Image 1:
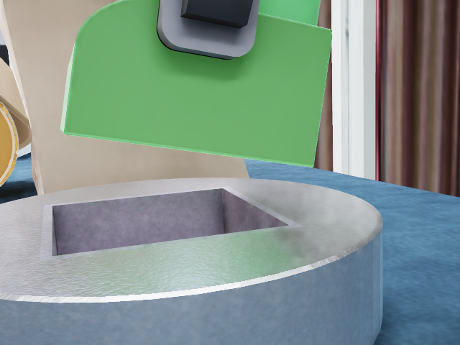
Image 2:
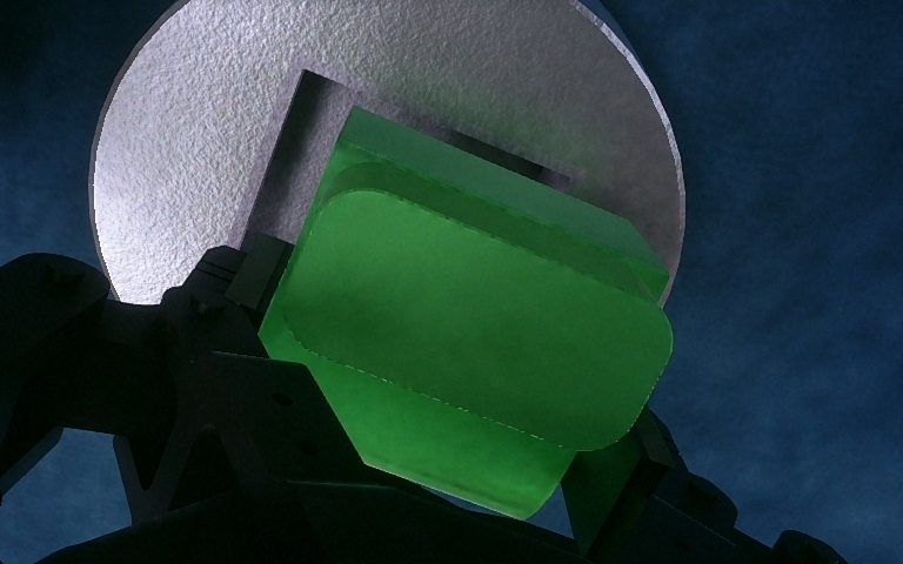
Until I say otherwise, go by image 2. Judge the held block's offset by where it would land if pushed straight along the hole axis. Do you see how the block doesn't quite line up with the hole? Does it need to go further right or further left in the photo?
It needs to go further left.

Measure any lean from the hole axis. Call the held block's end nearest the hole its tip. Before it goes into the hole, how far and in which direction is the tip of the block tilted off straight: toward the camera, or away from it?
12° away from the camera
